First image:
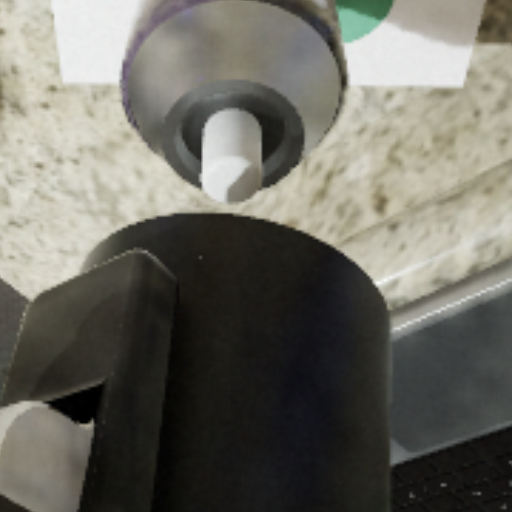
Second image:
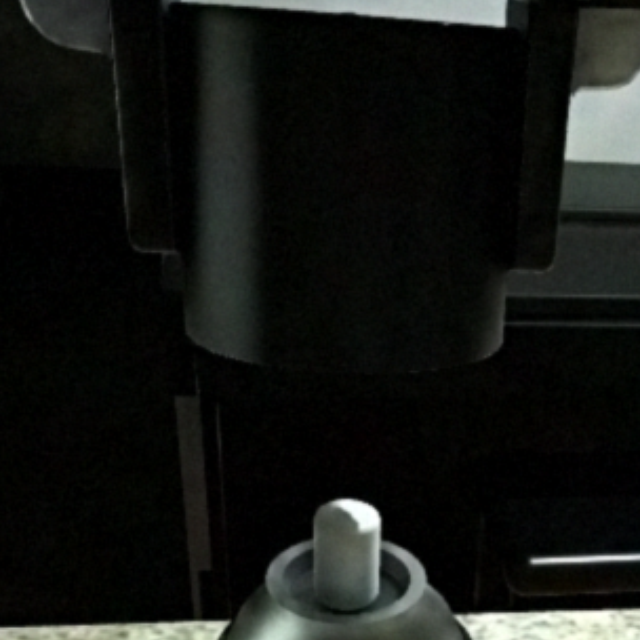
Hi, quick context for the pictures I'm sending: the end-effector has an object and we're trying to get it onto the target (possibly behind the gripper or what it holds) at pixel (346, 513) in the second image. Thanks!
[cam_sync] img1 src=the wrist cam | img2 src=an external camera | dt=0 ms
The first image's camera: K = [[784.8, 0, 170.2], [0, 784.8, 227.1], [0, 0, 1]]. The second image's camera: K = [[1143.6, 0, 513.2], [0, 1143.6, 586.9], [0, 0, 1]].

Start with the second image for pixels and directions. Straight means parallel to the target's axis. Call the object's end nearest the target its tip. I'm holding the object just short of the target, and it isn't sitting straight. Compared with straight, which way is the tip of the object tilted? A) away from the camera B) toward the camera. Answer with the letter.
B
